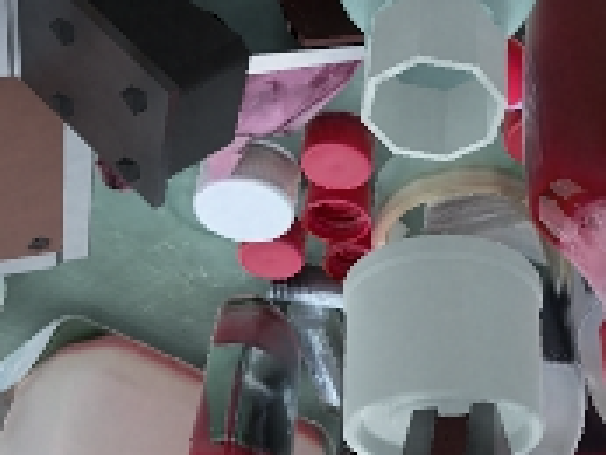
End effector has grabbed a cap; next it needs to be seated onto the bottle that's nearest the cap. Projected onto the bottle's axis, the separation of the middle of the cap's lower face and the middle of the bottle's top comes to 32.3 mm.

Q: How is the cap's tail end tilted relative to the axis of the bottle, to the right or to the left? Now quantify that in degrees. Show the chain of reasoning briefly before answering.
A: Leading end at (442, 283)
20 mm back along its center line: (443, 398)
If it were straight, that would be at (440, 395)
The difference has a component of 3.7 px to the right
At about 6.79 px/mm, that's 3.7 / 6.79 = 0.5 mm
Its tail end leans asin(0.5 / 20) = 1° that way, so its leading end points to the left
Answer: 1 deg right
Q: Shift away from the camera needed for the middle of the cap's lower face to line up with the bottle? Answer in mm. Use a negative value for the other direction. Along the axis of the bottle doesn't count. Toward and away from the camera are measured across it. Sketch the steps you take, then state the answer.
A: Leading end at (442, 283), bottle at (433, 111)
Gap along the axis ≈ 32.3 mm
Pushed straight on, it lands at (446, 135)
Its miss has a component of 23.2 px further from the camera
Scale that way ≈ 4.0 px/mm
Offset = 23.2 / 4.0 = 5.8 mm
Answer: -5.8
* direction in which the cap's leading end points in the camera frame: [-0.03, -0.83, 0.55]
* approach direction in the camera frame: [0.00, -0.80, 0.60]
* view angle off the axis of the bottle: 45 deg
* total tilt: 4 deg
